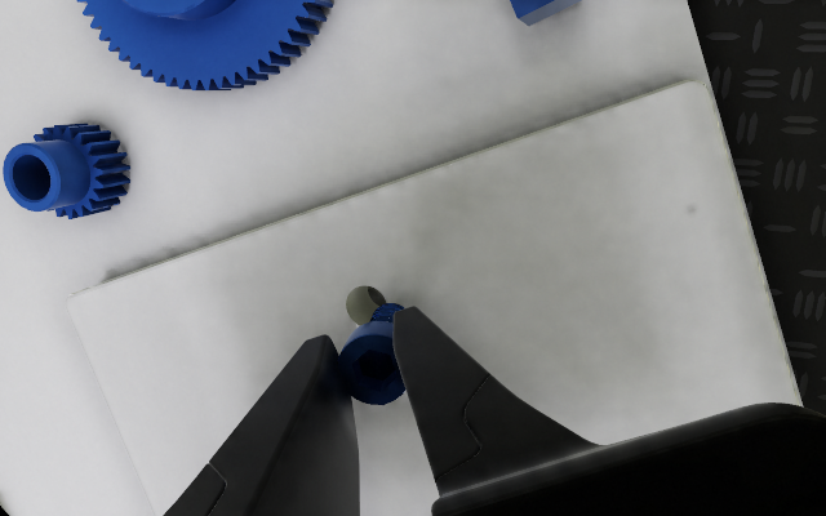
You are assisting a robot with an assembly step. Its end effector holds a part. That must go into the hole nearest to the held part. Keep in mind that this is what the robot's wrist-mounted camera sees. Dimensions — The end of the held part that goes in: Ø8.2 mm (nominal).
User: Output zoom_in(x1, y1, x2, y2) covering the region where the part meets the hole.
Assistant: zoom_in(290, 230, 460, 400)
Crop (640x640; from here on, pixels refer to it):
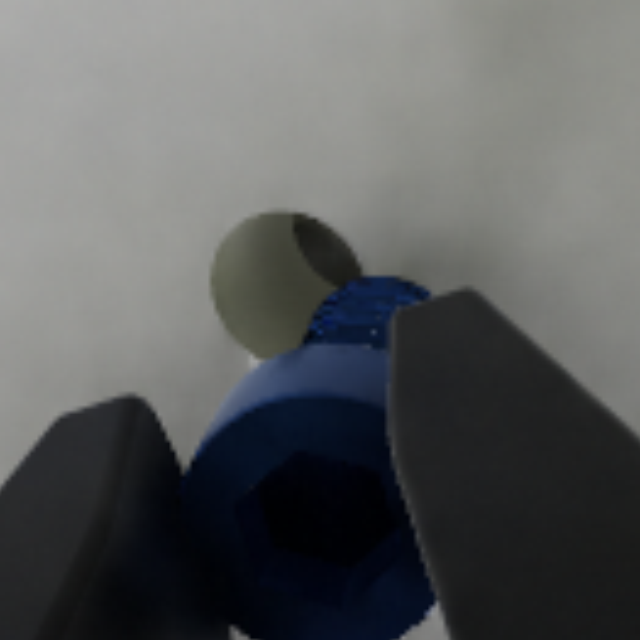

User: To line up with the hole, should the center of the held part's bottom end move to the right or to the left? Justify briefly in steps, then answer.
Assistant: Leading end at [383, 344], hole at [286, 289]
Gap along the axis ≈ 2.1 mm
Pushed straight in, it lands at [394, 333]
Its miss has a component of 107.4 px to the right
Scale that way ≈ 17.09 px/mm
Offset = 107.4 / 17.09 = 6.3 mm
Final answer: left

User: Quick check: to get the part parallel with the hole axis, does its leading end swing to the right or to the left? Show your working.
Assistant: Leading end at [383, 344]
20 mm back along its center line: [339, 469]
If it were straight, that would be at [257, 472]
The difference has a component of 79.5 px to the right
At about 19.92 px/mm, that's 79.5 / 19.92 = 4.0 mm
Its back end leans asin(4.0 / 20) = 12° that way, so its leading end points to the left
Final answer: right

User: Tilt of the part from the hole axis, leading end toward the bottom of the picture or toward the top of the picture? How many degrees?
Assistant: 1 degree down

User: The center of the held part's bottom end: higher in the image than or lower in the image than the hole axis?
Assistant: lower

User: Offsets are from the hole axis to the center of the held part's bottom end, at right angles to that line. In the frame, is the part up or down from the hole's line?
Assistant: It's down from the line in the frame.
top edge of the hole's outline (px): [285, 212]
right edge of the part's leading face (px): [458, 346]
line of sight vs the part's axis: 18 degrees
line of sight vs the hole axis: 26 degrees
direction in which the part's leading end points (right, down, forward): [0.07, -0.21, 0.97]
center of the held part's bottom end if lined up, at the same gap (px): [274, 300]
